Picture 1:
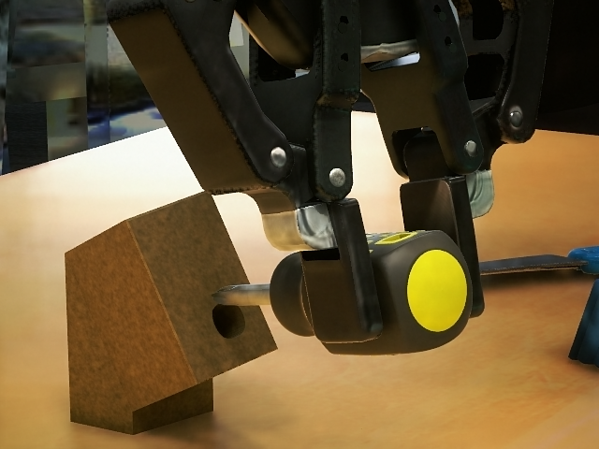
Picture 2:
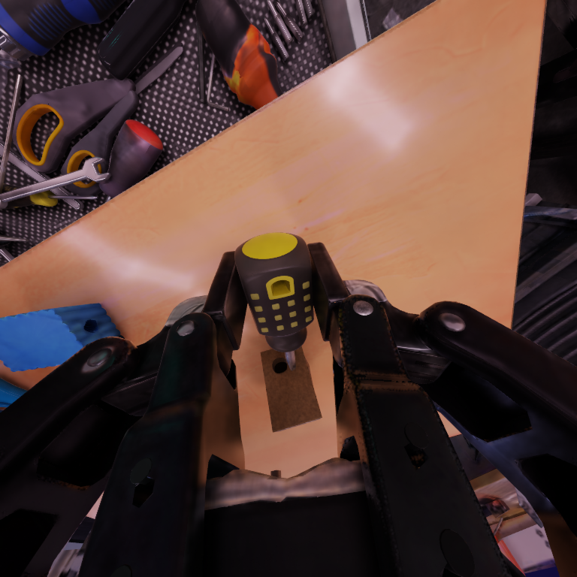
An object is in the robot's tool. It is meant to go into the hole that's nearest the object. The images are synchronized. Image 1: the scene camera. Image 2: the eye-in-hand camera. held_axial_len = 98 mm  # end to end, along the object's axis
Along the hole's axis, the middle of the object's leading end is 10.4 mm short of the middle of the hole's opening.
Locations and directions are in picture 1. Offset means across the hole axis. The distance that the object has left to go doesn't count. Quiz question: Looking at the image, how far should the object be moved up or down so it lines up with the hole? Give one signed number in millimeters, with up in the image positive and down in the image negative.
-8 mm

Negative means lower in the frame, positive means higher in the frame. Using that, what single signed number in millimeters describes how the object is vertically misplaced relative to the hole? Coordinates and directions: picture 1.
+8 mm

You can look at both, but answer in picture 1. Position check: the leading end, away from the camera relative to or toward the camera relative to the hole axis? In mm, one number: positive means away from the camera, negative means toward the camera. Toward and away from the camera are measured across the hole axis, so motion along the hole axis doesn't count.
-9

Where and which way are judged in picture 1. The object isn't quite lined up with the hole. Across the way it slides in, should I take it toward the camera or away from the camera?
away

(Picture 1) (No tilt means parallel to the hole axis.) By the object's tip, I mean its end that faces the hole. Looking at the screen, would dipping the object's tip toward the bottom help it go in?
Yes

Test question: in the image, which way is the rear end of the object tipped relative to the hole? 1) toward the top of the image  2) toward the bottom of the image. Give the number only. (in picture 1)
2

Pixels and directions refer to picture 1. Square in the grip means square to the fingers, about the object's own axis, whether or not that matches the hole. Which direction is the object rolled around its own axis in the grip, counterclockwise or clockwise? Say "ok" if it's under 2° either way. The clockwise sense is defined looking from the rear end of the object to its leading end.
counterclockwise

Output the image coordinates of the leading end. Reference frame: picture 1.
(215, 296)

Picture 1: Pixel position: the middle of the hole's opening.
(228, 319)

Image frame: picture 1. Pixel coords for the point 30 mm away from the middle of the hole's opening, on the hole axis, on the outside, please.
(285, 293)

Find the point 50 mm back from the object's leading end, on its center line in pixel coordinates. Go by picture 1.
(322, 293)

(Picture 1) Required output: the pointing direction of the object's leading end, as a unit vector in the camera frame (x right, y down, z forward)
[-0.63, 0.04, 0.78]

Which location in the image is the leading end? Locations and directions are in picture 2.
(292, 369)

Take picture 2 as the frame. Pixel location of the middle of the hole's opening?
(279, 365)

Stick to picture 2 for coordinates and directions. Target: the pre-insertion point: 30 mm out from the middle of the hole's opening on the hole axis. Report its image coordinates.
(274, 353)

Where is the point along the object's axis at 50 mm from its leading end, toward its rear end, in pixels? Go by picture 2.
(284, 323)

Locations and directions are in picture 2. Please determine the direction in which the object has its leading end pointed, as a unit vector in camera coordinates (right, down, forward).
[0.10, 0.76, 0.64]

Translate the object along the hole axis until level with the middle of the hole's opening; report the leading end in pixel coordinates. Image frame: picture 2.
(293, 372)

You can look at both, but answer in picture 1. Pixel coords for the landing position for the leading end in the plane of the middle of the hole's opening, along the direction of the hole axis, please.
(196, 305)

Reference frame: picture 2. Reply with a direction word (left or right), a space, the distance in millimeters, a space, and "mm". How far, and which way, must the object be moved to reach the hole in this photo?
left 11 mm

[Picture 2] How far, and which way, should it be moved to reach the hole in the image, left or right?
11 mm left
